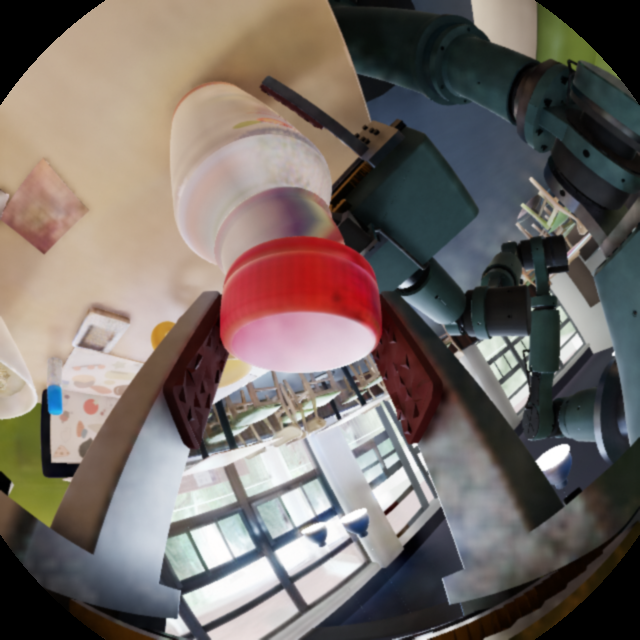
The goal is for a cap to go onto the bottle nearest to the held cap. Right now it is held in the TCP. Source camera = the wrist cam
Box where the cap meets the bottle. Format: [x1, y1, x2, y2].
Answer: [200, 170, 430, 400]
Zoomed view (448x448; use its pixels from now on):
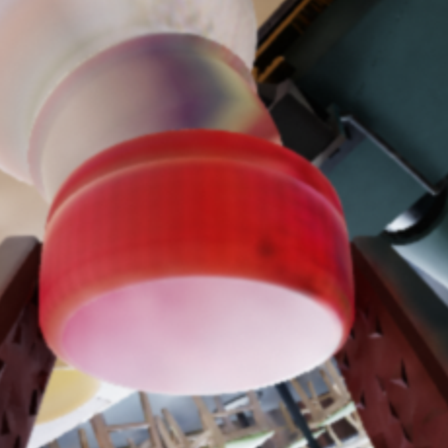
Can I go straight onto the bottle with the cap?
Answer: No. Tilt the cap's back end 21° to the right and 7° away from the viewer, pivoting on its leading end. Then slide it straight on.
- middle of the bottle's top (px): [176, 193]
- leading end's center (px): [195, 236]
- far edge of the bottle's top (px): [204, 248]
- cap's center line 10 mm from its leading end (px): [196, 298]
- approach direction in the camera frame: [-0.42, -0.80, 0.42]
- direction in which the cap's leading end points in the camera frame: [-0.05, -0.87, 0.50]
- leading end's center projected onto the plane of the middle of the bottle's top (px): [173, 194]
